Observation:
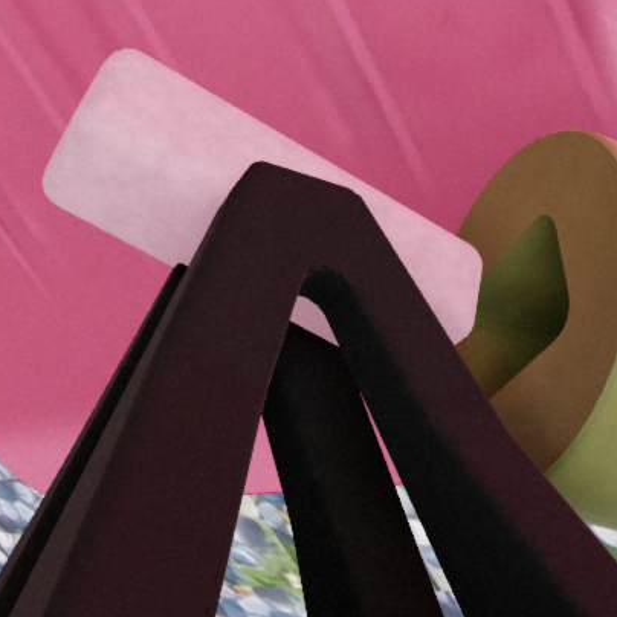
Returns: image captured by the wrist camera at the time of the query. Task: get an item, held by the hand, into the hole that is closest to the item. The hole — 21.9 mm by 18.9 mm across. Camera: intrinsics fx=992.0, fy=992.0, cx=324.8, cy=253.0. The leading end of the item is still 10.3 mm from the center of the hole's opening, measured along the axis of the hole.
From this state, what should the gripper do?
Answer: Swing the item's rear end 12.2 degrees down in the image and 3.2 degrees closer to the camera, pivoting on its leading end. Roll it 4.0 degrees counterclockwise, as seen from its rear end. Shift the item 4.1 mm up in the image and 3.8 mm farther from the camera. Then slide it straight in.
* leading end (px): (446, 323)
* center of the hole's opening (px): (512, 308)
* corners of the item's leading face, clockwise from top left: (417, 312), (492, 251), (480, 336), (401, 393)
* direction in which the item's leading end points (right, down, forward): [0.84, 0.47, 0.25]
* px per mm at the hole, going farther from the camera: 3.9
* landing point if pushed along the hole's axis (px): (518, 344)
